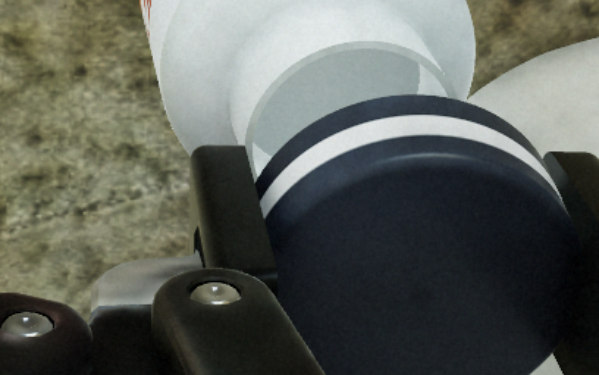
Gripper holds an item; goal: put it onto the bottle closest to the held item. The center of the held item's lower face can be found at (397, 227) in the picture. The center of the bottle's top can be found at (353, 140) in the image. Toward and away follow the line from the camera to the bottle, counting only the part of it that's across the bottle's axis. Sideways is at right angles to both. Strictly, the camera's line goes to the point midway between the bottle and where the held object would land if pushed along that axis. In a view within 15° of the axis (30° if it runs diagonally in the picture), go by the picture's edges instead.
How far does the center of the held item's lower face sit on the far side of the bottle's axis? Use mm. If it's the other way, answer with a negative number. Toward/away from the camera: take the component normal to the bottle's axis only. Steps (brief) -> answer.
Leading end at (397, 227), bottle at (353, 140)
Gap along the axis ≈ 22.9 mm
Pushed straight on, it lands at (354, 140)
Its miss has a component of 0.1 px towards the camera
Scale that way ≈ 5.92 px/mm
Offset = 0.1 / 5.92 = 0.0 mm
Answer: 0.0

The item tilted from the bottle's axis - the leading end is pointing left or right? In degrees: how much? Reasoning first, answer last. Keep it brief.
Leading end at (397, 227)
10 mm back along its center line: (411, 275)
If it were straight, that would be at (419, 272)
The difference has a component of 8.9 px left
At about 8.34 px/mm, that's 8.9 / 8.34 = 1.1 mm
Its rear end leans asin(1.1 / 10) = 6° that way, so its leading end points right
Answer: right, 6°
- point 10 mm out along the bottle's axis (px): (371, 176)
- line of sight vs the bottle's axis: 33°
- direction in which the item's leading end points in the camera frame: [0.00, -0.50, 0.87]
